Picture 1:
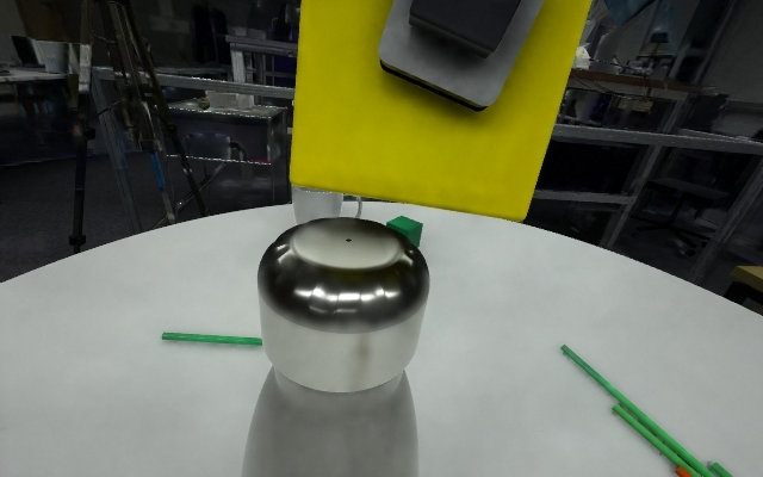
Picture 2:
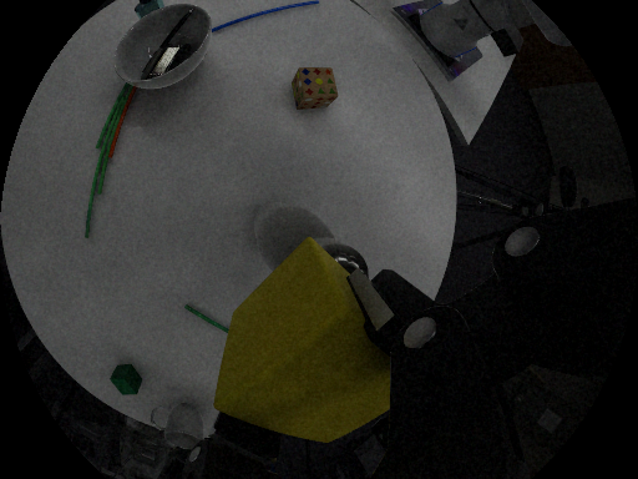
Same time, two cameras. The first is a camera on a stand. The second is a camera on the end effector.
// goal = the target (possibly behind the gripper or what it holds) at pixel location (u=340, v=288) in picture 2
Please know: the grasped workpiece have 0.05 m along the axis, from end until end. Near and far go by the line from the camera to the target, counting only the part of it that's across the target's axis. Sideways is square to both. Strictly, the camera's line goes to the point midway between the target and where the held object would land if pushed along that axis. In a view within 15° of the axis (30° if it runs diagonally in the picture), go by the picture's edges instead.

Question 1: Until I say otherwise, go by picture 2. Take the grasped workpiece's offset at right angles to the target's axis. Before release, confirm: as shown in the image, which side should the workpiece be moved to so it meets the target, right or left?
Right

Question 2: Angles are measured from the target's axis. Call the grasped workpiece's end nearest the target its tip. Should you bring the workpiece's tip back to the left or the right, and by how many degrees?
The left, 9°

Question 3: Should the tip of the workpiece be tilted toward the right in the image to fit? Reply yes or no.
no

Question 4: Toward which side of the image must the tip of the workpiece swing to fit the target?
Left

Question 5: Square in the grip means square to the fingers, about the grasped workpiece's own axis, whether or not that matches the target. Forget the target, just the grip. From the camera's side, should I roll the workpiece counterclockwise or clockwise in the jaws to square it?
clockwise

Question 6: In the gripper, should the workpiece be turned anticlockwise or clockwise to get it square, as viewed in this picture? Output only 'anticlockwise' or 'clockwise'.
clockwise

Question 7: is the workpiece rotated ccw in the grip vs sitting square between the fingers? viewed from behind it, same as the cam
yes
